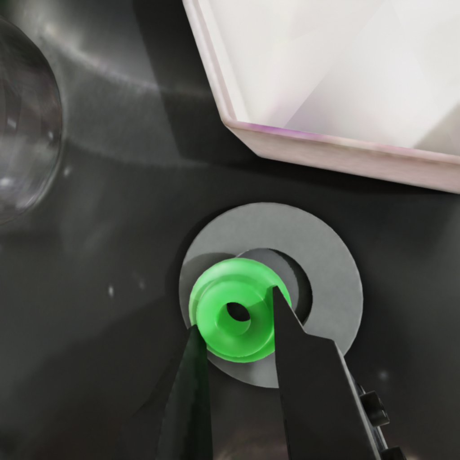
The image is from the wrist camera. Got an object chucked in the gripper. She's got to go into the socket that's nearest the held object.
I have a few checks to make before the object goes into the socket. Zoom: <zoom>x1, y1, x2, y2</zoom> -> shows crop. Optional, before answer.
<zoom>150, 200, 340, 390</zoom>
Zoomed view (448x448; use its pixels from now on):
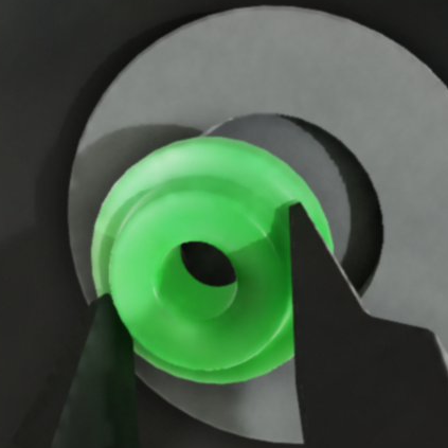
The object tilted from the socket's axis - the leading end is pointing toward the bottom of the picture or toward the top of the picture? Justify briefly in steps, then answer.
Leading end at (215, 251)
10 mm back along its center line: (200, 274)
If it were straight, that would be at (195, 270)
The difference has a component of 4.0 px toward the bottom of the picture
At about 7.78 px/mm, that's 4.0 / 7.78 = 0.5 mm
Its tail end leans asin(0.5 / 10) = 3° that way, so its leading end points toward the top of the picture
Final answer: up
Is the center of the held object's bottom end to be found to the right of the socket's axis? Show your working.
Leading end at (215, 251), socket at (267, 225)
Gap along the axis ≈ 14.0 mm
Pushed straight in, it lands at (237, 230)
Its miss has a component of 29.7 px left
Scale that way ≈ 6.3 px/mm
Offset = 29.7 / 6.3 = 4.7 mm
Final answer: no
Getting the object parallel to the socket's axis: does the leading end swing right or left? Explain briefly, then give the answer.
Leading end at (215, 251)
10 mm back along its center line: (200, 274)
If it were straight, that would be at (195, 270)
The difference has a component of 5.3 px right
At about 7.55 px/mm, that's 5.3 / 7.55 = 0.7 mm
Its tail end leans asin(0.7 / 10) = 4° that way, so its leading end points left
Final answer: right
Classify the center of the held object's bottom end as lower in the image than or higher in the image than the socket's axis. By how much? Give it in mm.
1.0 mm lower
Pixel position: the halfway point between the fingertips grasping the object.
(200, 252)
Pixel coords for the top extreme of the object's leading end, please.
(214, 135)
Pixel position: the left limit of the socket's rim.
(160, 218)
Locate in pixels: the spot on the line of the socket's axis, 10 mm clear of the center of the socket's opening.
(254, 240)
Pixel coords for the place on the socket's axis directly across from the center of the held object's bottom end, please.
(248, 246)
